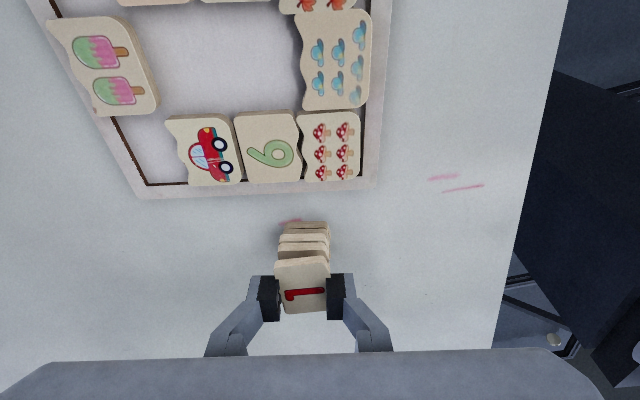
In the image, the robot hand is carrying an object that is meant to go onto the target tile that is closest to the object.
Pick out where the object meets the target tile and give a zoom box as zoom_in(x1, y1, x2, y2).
zoom_in(260, 230, 370, 340)
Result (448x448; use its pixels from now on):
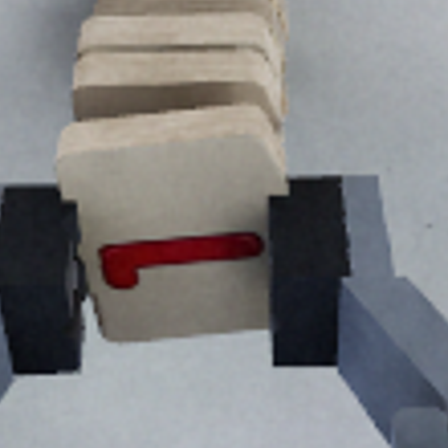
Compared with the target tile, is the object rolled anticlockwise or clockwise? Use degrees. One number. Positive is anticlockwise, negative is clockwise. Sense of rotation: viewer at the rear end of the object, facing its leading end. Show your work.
Across its leading end, its midline runs from [82, 222] to [292, 201]
Matched to the target tile, that would run from [81, 215] to [292, 208]
So it's rolled about 6° anticlockwise
Answer: 6
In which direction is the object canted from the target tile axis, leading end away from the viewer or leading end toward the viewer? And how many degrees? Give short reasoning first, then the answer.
If it were straight, the object would be seen about 54° from end-on
It's seen about 46° from end-on
Its rear end leans 54 - 46 = 8° toward the viewer, so its leading end points away from the viewer
Answer: away, 8°
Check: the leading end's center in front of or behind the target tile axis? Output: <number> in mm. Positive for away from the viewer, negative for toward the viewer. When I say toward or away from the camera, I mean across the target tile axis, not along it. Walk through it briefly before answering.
Leading end at [187, 212], target tile at [181, 168]
Gap along the axis ≈ 9.8 mm
Pushed straight on, it lands at [189, 152]
Its miss has a component of 16.2 px toward the viewer
Scale that way ≈ 4.52 px/mm
Offset = 16.2 / 4.52 = 3.6 mm
Answer: -3.6
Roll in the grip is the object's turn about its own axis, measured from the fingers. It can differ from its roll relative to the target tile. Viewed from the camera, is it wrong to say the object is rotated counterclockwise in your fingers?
No
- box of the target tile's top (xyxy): [69, 82, 281, 244]
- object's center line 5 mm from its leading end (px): [186, 241]
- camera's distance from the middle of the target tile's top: 16.8 cm
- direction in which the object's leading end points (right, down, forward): [-0.02, -0.50, 0.86]
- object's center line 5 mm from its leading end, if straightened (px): [185, 244]
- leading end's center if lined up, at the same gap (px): [179, 227]
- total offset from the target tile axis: 3.7 mm
